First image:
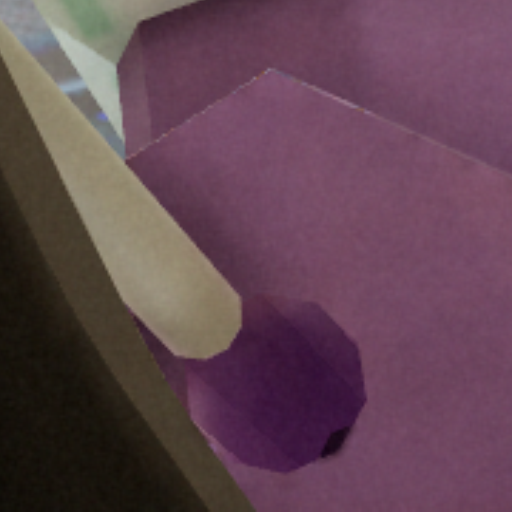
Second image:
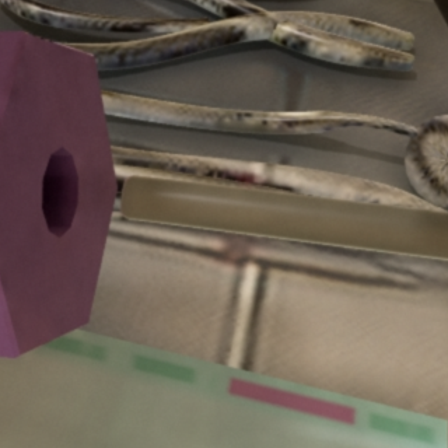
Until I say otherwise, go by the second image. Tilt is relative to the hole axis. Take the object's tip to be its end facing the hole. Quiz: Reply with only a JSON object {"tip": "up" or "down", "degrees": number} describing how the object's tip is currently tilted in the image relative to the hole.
{"tip": "up", "degrees": 5}
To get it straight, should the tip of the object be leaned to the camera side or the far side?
Lean it 11° to the far side.
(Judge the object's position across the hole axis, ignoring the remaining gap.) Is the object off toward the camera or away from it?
away
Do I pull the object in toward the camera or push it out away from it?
Pull it in toward the camera, 3 mm.
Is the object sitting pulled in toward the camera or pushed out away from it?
Pushed out away from the camera, 3 mm.
